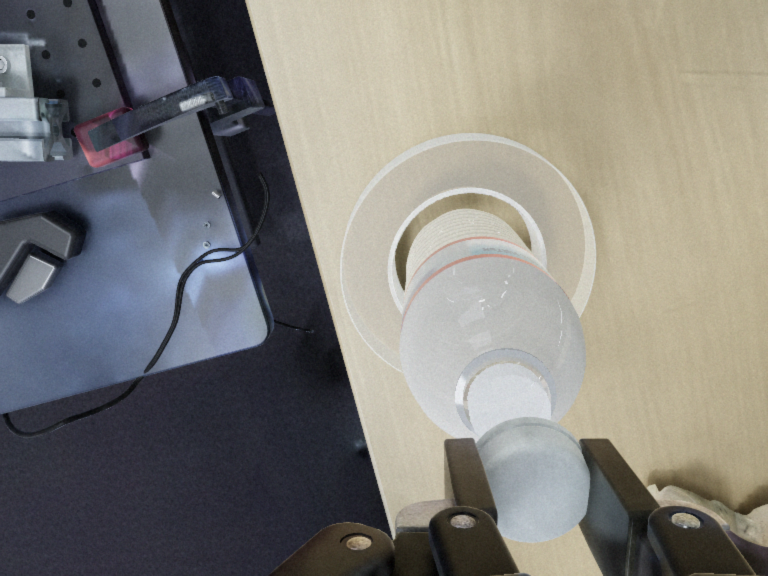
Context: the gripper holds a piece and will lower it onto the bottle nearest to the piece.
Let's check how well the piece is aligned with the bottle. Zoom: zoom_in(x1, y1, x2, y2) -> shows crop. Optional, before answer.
zoom_in(370, 260, 640, 530)
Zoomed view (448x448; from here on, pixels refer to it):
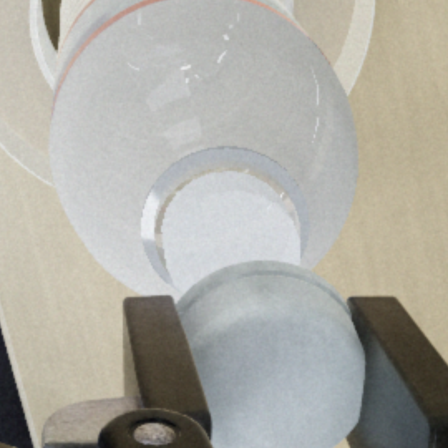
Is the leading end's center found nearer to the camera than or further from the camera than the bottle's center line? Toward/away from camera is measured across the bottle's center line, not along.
further
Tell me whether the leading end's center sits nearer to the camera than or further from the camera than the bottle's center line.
further
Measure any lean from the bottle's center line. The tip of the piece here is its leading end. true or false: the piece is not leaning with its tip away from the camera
true
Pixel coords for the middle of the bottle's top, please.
(232, 254)
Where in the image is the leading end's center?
(258, 343)
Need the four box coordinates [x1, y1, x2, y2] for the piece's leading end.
[162, 259, 355, 423]
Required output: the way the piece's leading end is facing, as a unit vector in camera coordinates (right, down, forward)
[0.02, -0.33, 0.94]
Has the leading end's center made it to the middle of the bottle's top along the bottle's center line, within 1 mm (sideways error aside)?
no
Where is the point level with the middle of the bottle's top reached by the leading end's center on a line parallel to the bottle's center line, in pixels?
(237, 275)
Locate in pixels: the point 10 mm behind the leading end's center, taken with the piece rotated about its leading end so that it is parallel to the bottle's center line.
(269, 380)
